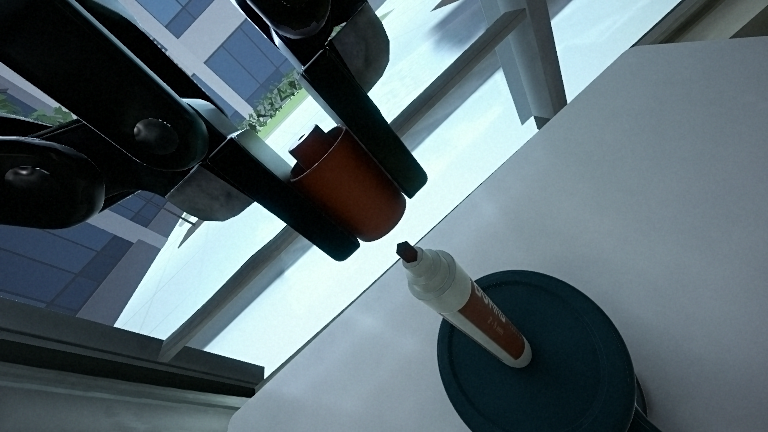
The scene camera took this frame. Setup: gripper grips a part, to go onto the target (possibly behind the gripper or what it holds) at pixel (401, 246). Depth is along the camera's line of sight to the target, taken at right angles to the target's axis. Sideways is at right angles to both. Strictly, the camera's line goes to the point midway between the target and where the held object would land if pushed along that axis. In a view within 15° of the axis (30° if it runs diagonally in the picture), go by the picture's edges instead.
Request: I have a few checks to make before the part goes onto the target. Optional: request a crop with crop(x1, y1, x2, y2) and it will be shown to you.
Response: crop(280, 110, 430, 260)
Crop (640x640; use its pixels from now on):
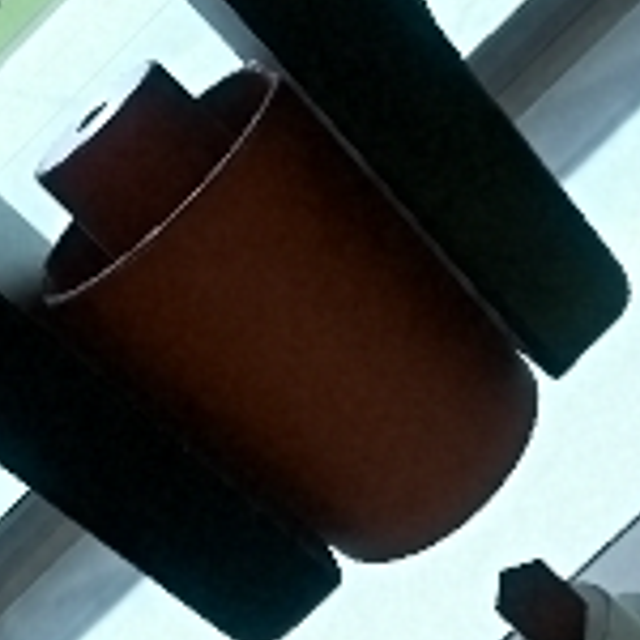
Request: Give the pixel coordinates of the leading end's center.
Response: x=430, y=455
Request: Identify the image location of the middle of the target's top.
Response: x=517, y=584
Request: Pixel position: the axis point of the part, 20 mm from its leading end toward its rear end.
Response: x=225, y=249
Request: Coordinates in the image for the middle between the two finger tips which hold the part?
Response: x=409, y=430
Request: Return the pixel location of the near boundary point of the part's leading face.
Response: x=489, y=506
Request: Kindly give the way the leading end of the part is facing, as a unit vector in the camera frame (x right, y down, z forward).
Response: [0.60, 0.60, 0.53]
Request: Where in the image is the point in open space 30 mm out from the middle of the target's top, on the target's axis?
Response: x=193, y=288
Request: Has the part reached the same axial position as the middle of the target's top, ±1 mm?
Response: No
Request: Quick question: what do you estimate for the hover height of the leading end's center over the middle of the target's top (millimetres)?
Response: 7.1
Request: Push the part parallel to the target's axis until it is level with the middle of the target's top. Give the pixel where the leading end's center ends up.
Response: x=489, y=511
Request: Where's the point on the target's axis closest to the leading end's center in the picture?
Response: x=455, y=527
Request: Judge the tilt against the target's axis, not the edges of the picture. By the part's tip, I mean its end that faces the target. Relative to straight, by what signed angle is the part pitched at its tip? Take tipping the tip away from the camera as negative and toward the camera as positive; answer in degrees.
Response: +3°
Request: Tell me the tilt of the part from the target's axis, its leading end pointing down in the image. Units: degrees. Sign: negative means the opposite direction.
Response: 1
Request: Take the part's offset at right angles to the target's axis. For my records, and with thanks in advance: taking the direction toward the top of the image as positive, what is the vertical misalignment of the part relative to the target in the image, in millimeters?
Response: +2.4 mm
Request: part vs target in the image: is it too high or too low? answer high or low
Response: high
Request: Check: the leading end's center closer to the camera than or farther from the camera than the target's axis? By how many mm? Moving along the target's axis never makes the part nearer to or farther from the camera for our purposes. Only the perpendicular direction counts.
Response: 7.4 mm farther
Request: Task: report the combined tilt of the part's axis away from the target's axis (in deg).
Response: 3
